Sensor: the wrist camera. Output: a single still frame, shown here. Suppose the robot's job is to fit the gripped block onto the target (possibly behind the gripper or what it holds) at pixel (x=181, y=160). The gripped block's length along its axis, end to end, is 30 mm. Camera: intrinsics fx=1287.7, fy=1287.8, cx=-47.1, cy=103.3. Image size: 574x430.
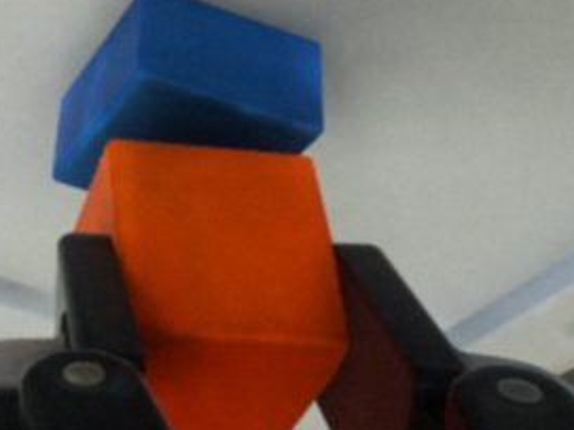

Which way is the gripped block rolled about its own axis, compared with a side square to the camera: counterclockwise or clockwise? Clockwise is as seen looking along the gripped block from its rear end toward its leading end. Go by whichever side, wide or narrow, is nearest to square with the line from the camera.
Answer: Clockwise

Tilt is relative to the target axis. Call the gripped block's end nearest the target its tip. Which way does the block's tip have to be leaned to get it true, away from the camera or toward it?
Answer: Toward

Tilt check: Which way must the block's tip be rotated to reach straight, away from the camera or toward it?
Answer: The tip must be rotated 4° toward the camera.

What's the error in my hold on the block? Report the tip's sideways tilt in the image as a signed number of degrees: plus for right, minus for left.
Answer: -9°

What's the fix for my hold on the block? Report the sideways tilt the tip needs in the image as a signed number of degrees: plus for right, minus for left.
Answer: 9°

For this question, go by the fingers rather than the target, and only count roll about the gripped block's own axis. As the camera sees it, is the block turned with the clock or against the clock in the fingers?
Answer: with

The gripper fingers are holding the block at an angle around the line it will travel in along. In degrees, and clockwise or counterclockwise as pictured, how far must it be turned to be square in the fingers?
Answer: 8 degrees, counterclockwise

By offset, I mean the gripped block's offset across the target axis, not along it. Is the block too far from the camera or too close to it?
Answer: Too close to the camera, by 3.3 mm.

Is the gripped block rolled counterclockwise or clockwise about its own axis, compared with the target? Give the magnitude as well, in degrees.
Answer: Counterclockwise, 11°

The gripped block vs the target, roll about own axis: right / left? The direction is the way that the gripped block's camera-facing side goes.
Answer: Left
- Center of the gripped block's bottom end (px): (181, 207)
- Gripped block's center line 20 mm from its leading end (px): (199, 329)
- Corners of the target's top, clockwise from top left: (138, 72), (330, 135), (218, 235), (48, 183)
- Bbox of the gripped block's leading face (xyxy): [61, 135, 314, 271]
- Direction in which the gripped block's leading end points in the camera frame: [-0.01, -0.76, 0.65]

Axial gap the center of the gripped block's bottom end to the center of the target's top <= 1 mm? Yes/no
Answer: No
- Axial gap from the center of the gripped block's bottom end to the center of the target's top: 10.3 mm
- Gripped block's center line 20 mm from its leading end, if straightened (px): (176, 334)
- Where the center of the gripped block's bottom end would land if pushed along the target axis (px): (183, 148)
